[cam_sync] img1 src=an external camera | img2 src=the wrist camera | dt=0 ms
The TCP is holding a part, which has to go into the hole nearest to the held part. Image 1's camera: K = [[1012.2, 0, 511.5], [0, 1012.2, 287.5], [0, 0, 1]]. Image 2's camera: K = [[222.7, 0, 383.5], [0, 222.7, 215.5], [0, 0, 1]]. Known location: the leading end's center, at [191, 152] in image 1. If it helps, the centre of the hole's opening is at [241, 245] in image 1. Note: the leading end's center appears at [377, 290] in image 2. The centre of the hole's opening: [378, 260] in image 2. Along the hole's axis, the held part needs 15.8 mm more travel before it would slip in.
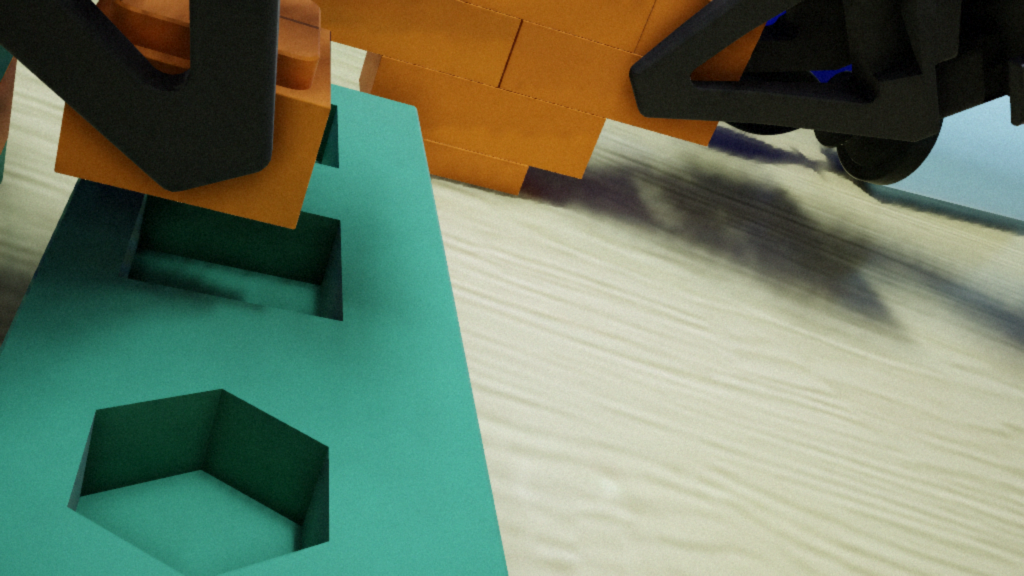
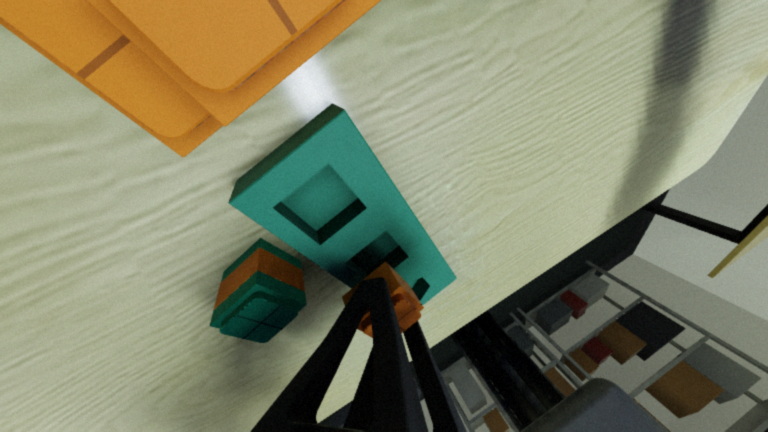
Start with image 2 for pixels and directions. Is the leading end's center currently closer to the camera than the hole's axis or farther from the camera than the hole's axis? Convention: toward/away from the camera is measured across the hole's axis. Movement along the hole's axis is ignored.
Farther

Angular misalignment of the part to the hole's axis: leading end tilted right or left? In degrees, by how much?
1° left
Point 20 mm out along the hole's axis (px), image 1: [269, 135]
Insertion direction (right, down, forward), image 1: [-0.33, 0.82, 0.46]
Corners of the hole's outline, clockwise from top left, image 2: [343, 263], [386, 230], [408, 256], [372, 285]
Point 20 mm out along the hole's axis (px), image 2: [390, 282]
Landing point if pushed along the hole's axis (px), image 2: [369, 272]
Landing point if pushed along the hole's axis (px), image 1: [173, 242]
